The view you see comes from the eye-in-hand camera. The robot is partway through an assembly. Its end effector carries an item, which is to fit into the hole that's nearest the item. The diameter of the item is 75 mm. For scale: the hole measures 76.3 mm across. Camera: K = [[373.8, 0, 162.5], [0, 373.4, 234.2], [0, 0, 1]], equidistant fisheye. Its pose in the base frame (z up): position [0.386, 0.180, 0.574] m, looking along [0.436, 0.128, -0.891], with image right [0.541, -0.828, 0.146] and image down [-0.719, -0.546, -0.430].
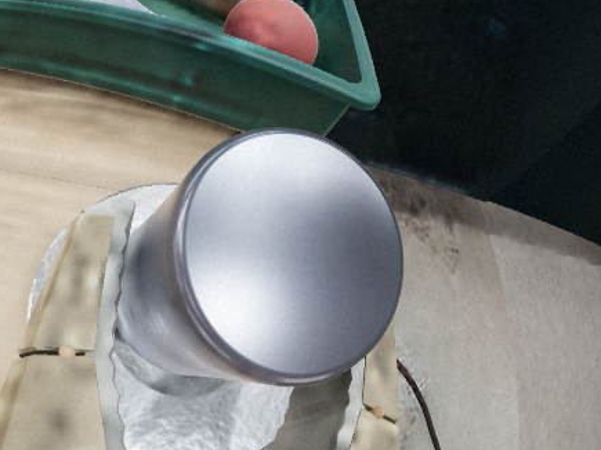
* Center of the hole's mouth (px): [187, 316]
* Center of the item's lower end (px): [195, 290]
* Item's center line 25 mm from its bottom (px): [207, 286]
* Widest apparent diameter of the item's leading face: 167 px
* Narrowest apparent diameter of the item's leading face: 163 px
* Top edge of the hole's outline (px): [185, 242]
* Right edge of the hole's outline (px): [262, 317]
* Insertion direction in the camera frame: [-0.15, 0.43, 0.89]
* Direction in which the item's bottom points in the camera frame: [-0.11, 0.22, 0.97]
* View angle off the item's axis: 12°
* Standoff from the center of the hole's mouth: 16 mm
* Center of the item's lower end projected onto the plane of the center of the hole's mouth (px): [187, 300]
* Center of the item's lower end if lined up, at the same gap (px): [194, 308]
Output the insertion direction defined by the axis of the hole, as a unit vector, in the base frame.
[0.00, 0.00, -1.00]
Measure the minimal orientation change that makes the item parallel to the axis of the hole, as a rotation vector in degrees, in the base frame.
[-6, 12, 0]
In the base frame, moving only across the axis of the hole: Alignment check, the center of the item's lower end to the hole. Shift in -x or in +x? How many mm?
-x, 7 mm
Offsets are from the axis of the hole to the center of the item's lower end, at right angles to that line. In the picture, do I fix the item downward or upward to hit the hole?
Fix it downward in the picture.
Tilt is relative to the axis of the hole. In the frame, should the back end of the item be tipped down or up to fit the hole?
up
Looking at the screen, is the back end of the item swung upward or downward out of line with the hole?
downward
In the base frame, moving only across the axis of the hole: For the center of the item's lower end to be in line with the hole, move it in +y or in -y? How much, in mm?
-y, 4 mm
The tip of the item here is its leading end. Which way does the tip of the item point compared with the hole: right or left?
Right
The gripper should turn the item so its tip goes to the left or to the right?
So the tip goes to the left.
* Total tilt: 13°
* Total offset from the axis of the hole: 8 mm
